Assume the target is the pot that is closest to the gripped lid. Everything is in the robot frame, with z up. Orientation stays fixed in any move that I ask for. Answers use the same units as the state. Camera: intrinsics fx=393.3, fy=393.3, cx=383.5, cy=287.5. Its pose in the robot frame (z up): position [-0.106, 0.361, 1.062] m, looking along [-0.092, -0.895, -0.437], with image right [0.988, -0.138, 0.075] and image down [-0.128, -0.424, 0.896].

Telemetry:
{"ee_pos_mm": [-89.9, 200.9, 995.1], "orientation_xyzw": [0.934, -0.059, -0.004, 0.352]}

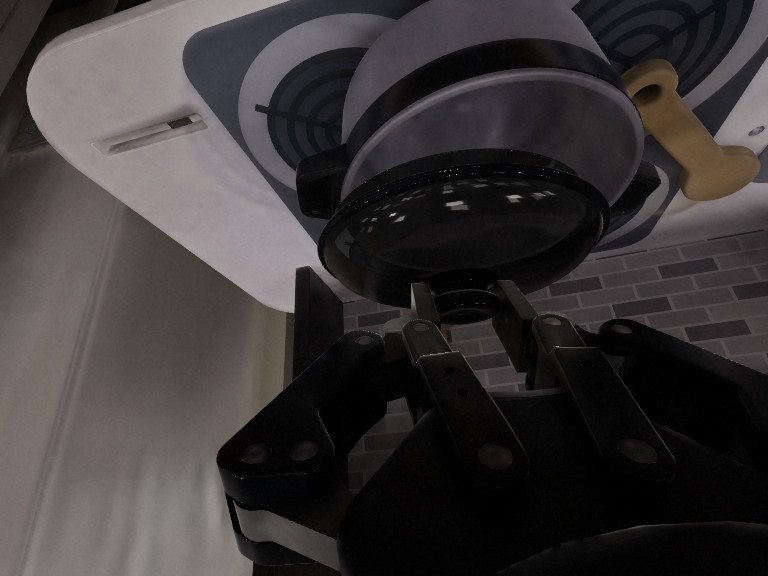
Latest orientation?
[0.934, -0.059, -0.004, 0.352]

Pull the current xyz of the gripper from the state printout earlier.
[-89.9, 200.9, 995.1]
